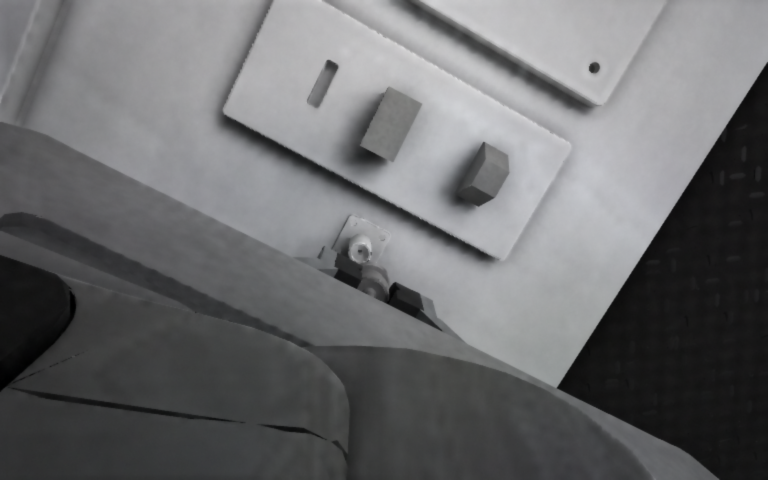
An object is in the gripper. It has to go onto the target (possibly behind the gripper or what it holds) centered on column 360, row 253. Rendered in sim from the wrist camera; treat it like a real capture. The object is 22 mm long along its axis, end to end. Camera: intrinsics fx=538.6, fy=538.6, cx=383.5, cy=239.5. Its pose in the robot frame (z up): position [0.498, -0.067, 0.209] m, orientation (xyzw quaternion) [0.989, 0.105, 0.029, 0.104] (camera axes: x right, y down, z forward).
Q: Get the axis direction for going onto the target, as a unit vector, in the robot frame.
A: [0.00, 0.00, -1.00]

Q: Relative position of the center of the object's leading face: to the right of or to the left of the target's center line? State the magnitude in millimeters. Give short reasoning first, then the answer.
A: Leading end at [368, 280], target at [360, 253]
Gap along the axis ≈ 1.4 mm
Pushed straight on, it lands at [368, 279]
Its miss has a component of 9.0 px right
Scale that way ≈ 2.8 px/mm
Offset = 9.0 / 2.8 = 3.2 mm
So: 3.2 mm right

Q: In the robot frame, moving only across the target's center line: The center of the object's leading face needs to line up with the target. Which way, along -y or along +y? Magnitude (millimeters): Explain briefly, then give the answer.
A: Move right ≈ -3.2 mm, along [0.98, 0.20, 0.00]
Move to the far side ≈ -9.6 mm, along [0.20, -0.98, 0.00]
y: -3.2 × 0.2 + -9.6 × -0.98 = 8.8 mm
So: 8.8 mm +y

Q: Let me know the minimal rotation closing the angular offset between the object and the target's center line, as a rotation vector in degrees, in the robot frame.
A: [-4, 0, 0]

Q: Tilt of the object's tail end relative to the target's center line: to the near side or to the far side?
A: far side

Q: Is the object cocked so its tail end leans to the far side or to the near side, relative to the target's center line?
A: far side

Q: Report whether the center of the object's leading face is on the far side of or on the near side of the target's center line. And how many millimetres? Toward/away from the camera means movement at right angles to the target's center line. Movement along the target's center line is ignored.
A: 9.6 mm to the far side

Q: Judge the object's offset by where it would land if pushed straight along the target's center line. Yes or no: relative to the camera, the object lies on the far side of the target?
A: Yes

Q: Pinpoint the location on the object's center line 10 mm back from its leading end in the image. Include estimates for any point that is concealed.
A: [368, 291]

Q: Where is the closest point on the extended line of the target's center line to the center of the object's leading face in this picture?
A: [359, 254]
